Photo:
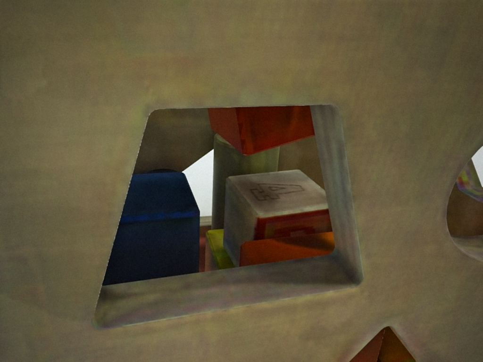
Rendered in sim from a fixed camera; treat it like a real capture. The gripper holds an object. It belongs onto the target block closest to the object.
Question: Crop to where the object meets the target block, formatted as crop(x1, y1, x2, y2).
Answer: crop(190, 80, 360, 250)
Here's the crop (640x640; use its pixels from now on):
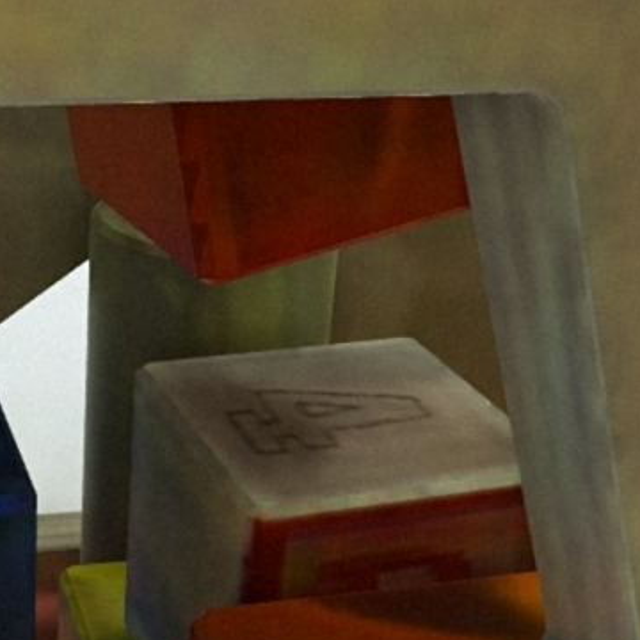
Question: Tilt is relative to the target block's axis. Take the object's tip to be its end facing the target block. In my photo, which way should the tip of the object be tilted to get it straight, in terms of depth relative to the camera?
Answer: Toward the camera
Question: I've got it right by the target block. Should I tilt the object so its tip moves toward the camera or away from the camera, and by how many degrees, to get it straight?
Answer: Tip toward the camera, 4°
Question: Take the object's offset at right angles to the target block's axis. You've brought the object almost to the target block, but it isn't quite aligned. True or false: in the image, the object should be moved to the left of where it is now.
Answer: False
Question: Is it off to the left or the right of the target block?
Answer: left
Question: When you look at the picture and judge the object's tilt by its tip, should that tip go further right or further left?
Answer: The tip should go further left.
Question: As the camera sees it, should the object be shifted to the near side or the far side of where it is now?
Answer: the near side
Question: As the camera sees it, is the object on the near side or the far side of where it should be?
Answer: the far side
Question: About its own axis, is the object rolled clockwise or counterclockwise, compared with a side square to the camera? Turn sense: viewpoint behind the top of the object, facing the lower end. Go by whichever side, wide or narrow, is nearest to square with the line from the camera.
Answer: counterclockwise
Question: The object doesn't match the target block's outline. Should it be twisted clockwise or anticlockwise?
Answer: clockwise
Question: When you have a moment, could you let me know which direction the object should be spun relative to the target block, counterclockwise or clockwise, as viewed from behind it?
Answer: Clockwise
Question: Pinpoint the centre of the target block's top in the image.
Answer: (285, 418)
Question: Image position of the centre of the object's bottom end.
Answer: (297, 188)
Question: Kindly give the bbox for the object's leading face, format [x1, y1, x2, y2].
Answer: [77, 107, 548, 294]
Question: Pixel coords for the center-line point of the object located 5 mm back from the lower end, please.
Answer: (290, 130)
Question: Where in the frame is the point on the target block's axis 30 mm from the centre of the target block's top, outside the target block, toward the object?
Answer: (316, 73)
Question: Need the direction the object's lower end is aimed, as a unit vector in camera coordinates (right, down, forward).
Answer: [0.14, 0.88, 0.45]
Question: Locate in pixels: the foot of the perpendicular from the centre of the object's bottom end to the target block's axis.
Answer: (304, 199)
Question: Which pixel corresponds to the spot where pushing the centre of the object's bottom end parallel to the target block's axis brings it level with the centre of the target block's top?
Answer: (278, 404)
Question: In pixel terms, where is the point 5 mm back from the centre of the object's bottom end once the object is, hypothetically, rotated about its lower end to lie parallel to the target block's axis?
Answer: (302, 129)
